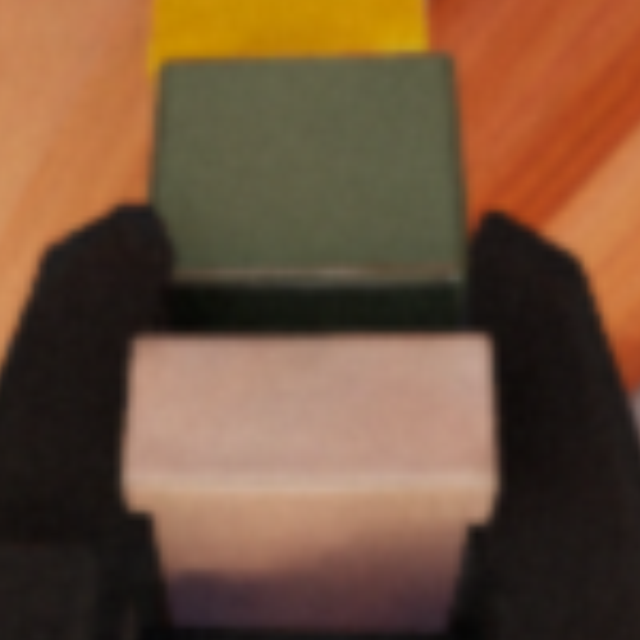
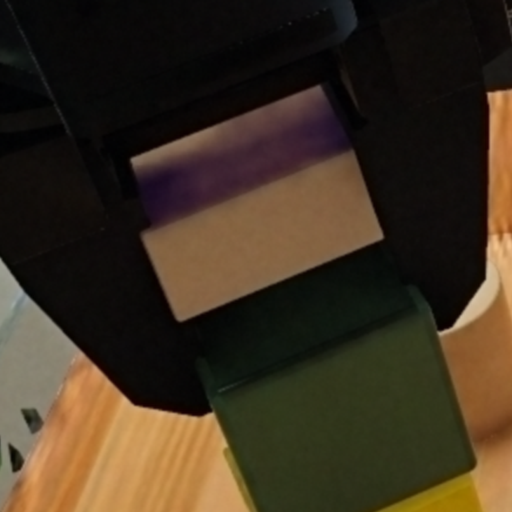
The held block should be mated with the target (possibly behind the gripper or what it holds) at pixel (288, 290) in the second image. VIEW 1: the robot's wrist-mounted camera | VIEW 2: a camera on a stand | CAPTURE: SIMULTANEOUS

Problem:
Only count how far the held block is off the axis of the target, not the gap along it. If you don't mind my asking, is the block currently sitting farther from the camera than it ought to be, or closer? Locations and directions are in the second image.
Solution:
farther
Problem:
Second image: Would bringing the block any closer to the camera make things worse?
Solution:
No
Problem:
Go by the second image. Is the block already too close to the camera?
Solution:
No
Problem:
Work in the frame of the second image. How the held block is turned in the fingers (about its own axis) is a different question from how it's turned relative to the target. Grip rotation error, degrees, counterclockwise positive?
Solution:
+2°
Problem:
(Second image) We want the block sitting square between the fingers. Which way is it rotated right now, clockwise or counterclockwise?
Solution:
Right now it's rotated counterclockwise, by 2°.
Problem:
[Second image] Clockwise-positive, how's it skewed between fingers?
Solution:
-2°
